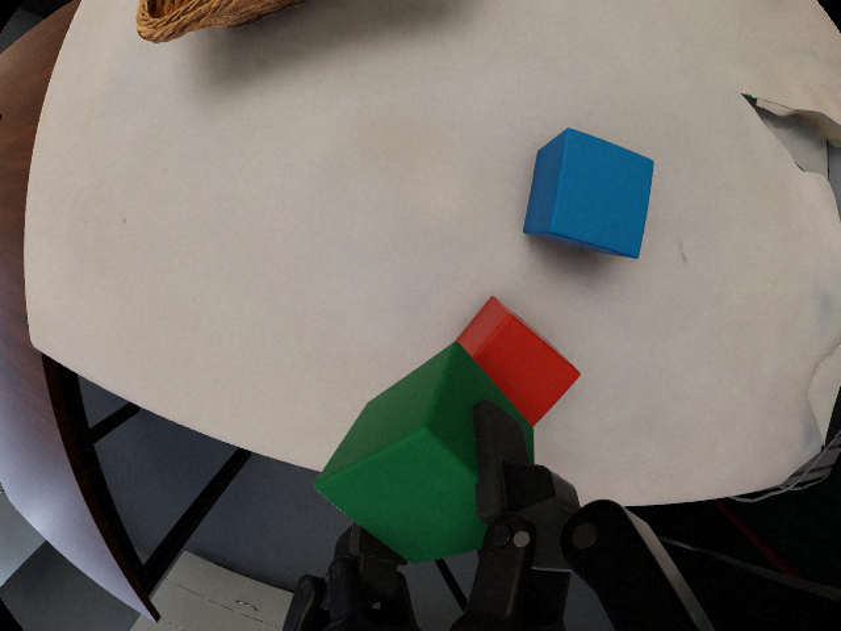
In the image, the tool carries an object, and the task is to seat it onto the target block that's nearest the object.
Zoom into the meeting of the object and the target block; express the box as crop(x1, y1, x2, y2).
crop(200, 131, 700, 631)
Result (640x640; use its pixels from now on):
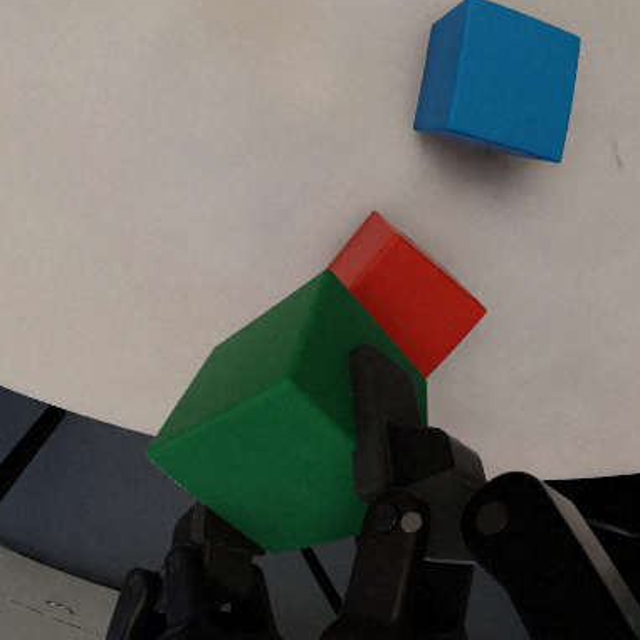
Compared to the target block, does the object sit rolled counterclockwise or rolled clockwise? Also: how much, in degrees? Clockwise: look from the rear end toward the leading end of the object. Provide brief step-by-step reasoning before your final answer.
Across its leading end, its midline runs from (265, 310) to (364, 413)
Matched to the target block, that would run from (256, 318) to (375, 406)
So it's rolled about 11° clockwise
So: 11 degrees clockwise
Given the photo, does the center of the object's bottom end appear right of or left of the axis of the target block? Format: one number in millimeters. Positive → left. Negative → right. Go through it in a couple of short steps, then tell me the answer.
Leading end at (317, 365), target block at (401, 325)
Gap along the axis ≈ 24.7 mm
Pushed straight on, it lands at (315, 331)
Its miss has a component of 85.0 px left
Scale that way ≈ 2.75 px/mm
Offset = 85.0 / 2.75 = 30.9 mm
So: +30.9
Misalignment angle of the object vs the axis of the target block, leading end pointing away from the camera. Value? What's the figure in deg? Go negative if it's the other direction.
-4
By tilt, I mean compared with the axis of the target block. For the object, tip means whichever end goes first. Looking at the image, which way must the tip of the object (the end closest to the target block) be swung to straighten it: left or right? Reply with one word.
left
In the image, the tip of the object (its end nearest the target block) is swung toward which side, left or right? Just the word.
right
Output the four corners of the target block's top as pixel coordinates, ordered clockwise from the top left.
(396, 232), (489, 311), (403, 403), (307, 337)
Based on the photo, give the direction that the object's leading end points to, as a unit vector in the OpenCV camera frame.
[0.24, -0.35, 0.90]
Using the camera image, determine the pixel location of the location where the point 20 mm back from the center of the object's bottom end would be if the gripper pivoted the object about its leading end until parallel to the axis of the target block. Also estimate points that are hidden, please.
(320, 401)
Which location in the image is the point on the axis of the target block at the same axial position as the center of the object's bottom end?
(417, 357)
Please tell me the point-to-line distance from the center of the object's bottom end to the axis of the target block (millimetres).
31.9
